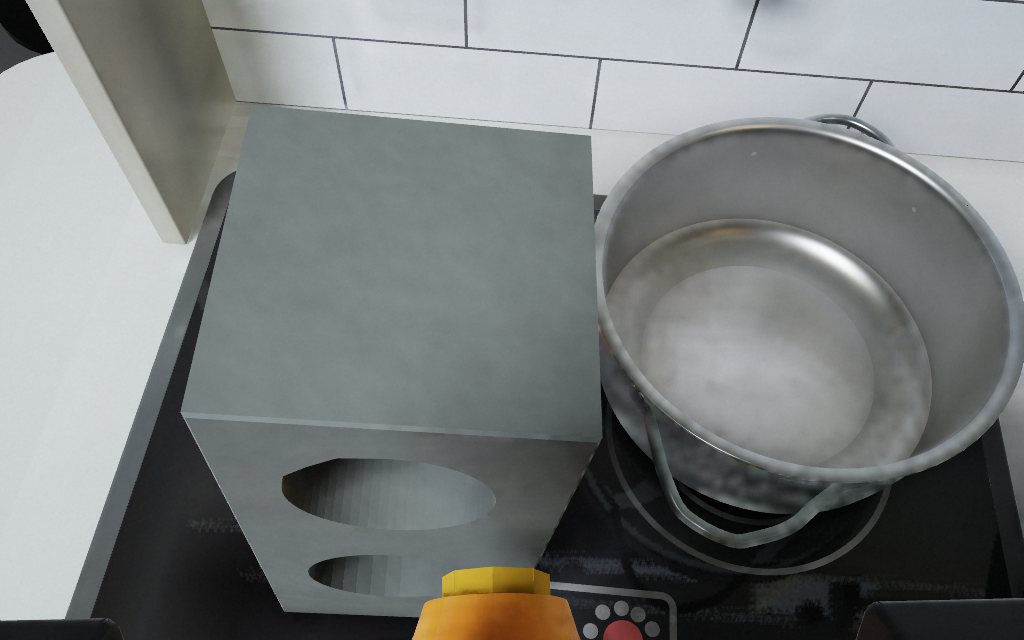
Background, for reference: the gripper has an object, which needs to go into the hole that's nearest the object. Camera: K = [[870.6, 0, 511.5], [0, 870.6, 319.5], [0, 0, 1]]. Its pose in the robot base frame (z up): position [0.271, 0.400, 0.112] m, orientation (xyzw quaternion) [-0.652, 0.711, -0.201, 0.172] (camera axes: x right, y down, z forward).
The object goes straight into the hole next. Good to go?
Not yet. Tilt the object's tail end 5 degrees toward the camera, pivoting on its leading end. Move the object 19.8 mm left and 1.0 mm toward the camera. Then slide it straight in.

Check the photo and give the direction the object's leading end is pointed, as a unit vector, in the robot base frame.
[0.99, -0.09, 0.09]

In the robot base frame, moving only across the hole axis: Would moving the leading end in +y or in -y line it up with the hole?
+y

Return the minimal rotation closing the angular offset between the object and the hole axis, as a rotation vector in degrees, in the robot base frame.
[1, 5, -1]

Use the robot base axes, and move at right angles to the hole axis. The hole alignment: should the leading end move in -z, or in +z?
+z

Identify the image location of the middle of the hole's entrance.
(388, 497)

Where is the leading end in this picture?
(495, 574)

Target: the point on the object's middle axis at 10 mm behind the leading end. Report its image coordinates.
(495, 635)

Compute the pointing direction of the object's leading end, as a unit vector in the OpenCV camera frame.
[0.00, -0.90, 0.43]

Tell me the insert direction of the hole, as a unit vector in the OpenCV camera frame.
[0.02, -0.86, 0.51]

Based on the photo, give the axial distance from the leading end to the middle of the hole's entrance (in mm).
12.8 mm

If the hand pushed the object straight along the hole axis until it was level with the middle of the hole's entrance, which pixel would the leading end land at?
(497, 504)
